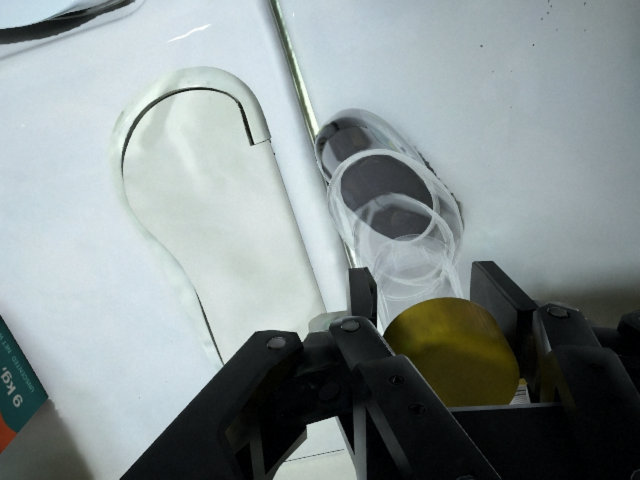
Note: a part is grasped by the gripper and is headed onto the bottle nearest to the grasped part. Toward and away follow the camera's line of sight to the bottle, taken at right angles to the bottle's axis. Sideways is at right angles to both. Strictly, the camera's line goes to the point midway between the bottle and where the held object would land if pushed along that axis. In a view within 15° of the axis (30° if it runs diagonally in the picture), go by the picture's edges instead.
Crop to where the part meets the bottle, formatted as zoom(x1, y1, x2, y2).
zoom(330, 200, 540, 410)
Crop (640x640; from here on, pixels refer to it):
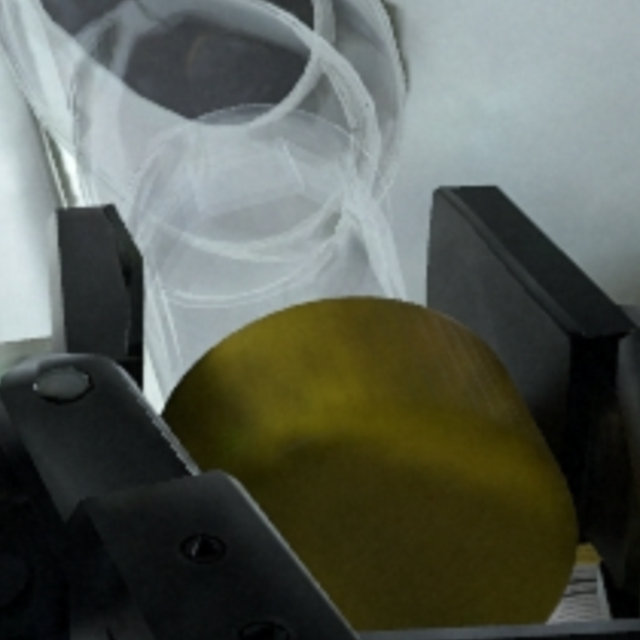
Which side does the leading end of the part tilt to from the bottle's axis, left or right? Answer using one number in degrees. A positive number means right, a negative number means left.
-0.1
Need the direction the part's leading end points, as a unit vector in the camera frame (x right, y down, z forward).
[-0.02, -0.45, 0.89]
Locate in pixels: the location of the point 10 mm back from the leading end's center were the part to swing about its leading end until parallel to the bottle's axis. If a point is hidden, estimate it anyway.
[356, 510]
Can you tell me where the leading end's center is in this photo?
[333, 448]
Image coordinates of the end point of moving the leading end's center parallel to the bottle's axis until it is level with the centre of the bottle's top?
[284, 315]
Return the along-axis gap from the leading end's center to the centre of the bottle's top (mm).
26.8
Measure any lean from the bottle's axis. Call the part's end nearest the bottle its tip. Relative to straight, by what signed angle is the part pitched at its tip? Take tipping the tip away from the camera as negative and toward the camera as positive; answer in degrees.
+7.1°
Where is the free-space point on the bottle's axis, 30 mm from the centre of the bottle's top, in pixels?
[334, 453]
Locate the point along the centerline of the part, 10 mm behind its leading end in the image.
[360, 521]
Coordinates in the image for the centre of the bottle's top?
[278, 303]
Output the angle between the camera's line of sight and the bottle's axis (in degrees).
28.9
